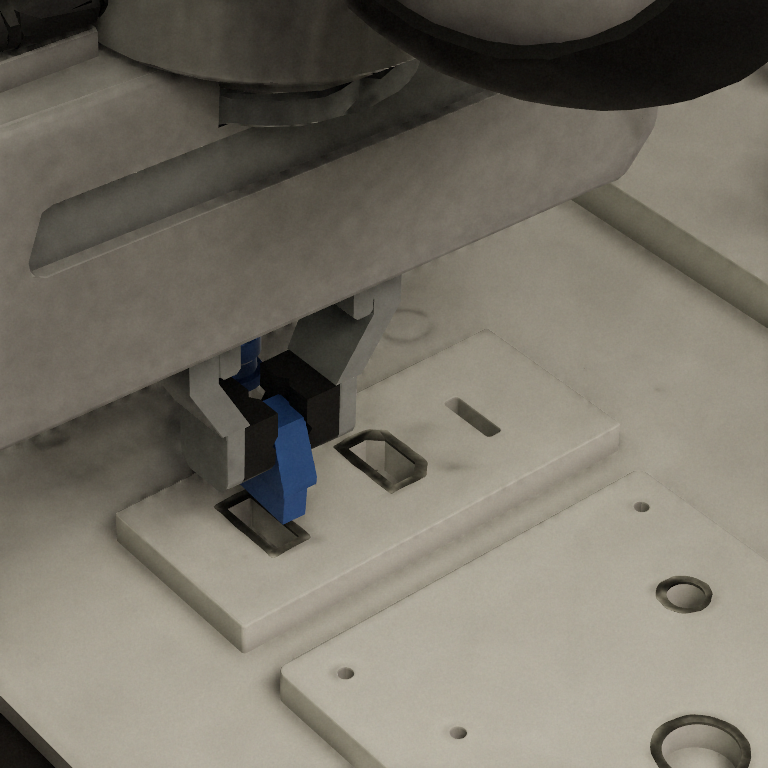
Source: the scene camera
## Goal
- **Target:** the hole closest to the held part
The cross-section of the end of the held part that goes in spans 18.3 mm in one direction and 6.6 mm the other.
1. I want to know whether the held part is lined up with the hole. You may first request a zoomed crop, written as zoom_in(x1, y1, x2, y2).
zoom_in(180, 410, 350, 580)
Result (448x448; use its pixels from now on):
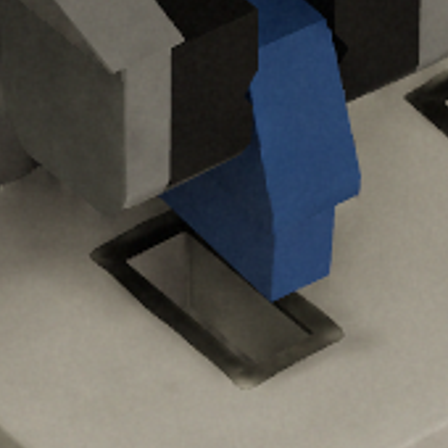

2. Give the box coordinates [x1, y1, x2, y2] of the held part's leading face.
[148, 159, 330, 302]

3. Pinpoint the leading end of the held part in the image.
(239,230)

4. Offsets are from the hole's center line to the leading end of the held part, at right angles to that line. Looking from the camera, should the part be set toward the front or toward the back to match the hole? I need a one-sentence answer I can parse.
It should be set toward the back.

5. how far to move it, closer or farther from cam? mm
farther, 1 mm

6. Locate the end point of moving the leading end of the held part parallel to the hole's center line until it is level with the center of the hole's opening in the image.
(240,300)

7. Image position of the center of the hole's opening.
(217,295)

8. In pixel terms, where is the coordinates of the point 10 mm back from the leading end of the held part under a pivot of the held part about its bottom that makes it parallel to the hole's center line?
(237,143)

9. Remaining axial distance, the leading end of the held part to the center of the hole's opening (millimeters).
8 mm

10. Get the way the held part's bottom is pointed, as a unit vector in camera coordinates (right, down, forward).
[-0.07, 0.77, 0.64]

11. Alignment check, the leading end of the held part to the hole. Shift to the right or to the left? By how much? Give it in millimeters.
2 mm left

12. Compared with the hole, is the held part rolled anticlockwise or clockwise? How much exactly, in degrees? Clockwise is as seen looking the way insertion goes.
1° clockwise

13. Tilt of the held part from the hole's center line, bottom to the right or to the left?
Left

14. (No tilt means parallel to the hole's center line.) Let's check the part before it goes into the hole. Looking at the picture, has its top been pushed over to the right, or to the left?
Right

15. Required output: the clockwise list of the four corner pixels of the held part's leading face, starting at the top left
(148,186), (208,159), (330,274), (270,302)

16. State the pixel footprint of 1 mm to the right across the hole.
11.2

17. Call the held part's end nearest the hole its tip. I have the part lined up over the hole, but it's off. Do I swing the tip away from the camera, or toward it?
Toward the camera.

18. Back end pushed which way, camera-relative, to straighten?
Away from the camera.

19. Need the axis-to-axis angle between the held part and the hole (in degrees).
4
